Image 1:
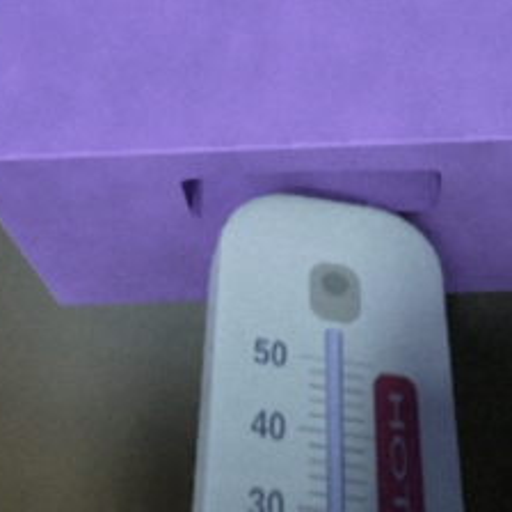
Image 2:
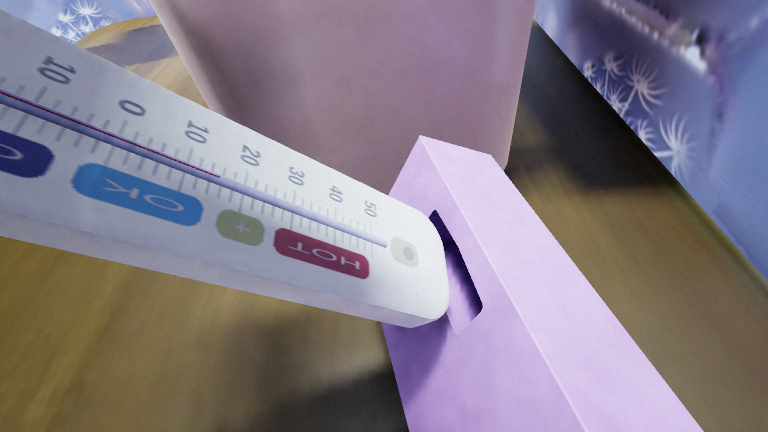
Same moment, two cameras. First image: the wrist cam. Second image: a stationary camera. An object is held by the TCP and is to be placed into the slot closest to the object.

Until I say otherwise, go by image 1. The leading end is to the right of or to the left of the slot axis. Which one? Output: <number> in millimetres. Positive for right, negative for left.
1.9
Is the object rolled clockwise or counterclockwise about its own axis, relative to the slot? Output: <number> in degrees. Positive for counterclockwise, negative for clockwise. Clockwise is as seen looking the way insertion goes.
-17
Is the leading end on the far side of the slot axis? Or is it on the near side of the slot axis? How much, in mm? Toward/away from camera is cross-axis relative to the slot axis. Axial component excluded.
far side, 1.6 mm
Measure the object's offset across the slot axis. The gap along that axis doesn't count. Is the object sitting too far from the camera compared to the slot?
Yes
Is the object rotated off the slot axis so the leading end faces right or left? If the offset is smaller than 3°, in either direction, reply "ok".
ok
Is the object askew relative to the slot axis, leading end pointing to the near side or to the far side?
far side
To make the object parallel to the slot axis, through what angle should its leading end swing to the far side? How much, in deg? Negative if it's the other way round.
-15
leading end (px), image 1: [325, 217]
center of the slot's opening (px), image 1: [312, 193]
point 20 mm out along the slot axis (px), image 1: [313, 329]
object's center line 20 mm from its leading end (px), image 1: [326, 336]
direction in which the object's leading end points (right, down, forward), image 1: [0.01, -0.75, 0.66]
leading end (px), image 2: [436, 274]
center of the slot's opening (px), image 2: [445, 265]
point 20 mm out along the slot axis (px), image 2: [381, 258]
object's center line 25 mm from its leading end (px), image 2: [364, 248]
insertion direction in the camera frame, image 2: [0.89, 0.15, 0.43]
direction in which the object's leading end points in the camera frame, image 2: [0.75, 0.33, 0.57]
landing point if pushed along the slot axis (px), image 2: [445, 274]
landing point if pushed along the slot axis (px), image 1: [325, 198]
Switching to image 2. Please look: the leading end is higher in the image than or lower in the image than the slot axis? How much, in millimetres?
lower, 2.5 mm
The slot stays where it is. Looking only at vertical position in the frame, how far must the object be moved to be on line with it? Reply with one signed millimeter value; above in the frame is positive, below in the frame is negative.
+2.5 mm
